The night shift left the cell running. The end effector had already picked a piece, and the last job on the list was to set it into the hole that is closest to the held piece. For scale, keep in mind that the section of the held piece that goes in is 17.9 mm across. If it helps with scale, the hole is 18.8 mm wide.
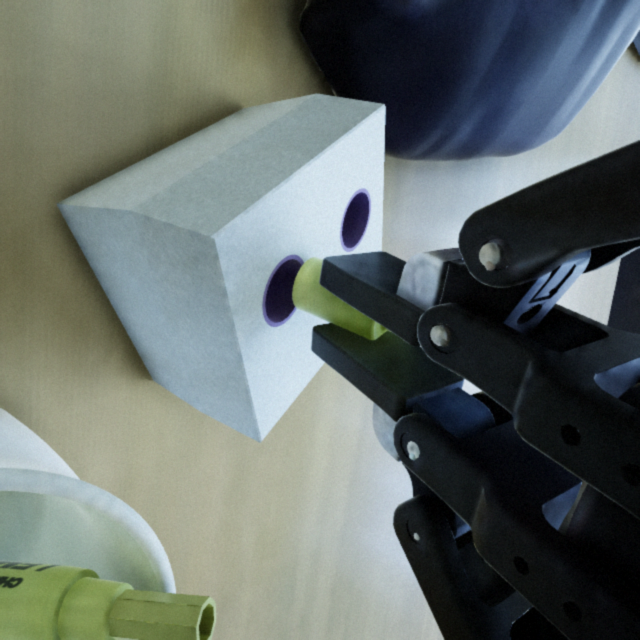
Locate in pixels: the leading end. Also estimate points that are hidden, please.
(307, 283)
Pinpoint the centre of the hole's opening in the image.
(285, 291)
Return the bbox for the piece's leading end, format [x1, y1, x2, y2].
[291, 256, 322, 309]
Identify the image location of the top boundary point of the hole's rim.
(296, 259)
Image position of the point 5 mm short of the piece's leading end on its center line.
(322, 288)
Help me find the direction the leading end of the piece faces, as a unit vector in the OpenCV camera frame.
[-0.84, -0.33, 0.43]
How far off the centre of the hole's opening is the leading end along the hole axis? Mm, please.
3 mm
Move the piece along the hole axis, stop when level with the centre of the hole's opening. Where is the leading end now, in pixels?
(297, 280)
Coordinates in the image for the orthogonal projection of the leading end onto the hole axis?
(295, 294)
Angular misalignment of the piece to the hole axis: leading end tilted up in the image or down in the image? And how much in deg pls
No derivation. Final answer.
0°
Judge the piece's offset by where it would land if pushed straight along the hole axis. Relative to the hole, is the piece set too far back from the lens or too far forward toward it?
Too far back from the lens, 5 mm.
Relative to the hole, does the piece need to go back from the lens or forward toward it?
Forward toward the lens, 5 mm.
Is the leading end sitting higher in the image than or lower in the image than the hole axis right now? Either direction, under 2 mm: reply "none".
higher
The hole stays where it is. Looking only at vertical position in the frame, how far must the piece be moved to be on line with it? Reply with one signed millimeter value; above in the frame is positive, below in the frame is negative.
-4 mm
